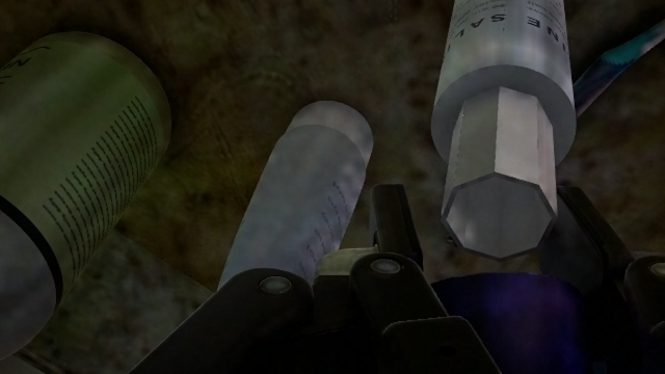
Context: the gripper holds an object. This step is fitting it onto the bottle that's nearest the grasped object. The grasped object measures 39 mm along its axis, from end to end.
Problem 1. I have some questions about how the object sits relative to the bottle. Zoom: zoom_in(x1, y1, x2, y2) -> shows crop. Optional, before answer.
zoom_in(325, 34, 665, 374)
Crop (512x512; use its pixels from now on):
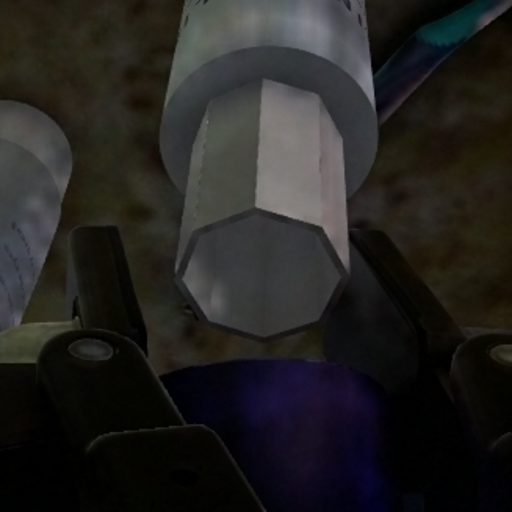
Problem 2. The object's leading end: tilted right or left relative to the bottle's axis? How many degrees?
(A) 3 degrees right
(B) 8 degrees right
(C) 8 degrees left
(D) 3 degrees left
C
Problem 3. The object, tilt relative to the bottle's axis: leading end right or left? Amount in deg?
Left, 8 degrees
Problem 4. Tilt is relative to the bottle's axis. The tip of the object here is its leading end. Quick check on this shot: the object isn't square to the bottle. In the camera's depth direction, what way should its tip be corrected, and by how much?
Away from the camera, 26°
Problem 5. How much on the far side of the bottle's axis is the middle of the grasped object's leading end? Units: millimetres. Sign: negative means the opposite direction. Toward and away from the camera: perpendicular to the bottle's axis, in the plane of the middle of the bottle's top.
11
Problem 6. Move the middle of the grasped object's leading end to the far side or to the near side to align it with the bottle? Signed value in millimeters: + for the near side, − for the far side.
11
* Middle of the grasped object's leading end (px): (250, 406)
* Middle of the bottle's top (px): (260, 278)
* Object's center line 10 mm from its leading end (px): (257, 480)
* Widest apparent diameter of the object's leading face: 270 px
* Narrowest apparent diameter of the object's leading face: 90 px
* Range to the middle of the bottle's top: 15.9 cm
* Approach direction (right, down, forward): [0.20, -0.58, 0.79]
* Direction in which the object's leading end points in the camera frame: [0.02, -0.87, 0.48]
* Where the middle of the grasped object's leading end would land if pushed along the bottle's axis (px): (253, 336)
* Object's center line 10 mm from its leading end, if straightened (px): (247, 462)
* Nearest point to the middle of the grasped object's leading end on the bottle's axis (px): (257, 346)
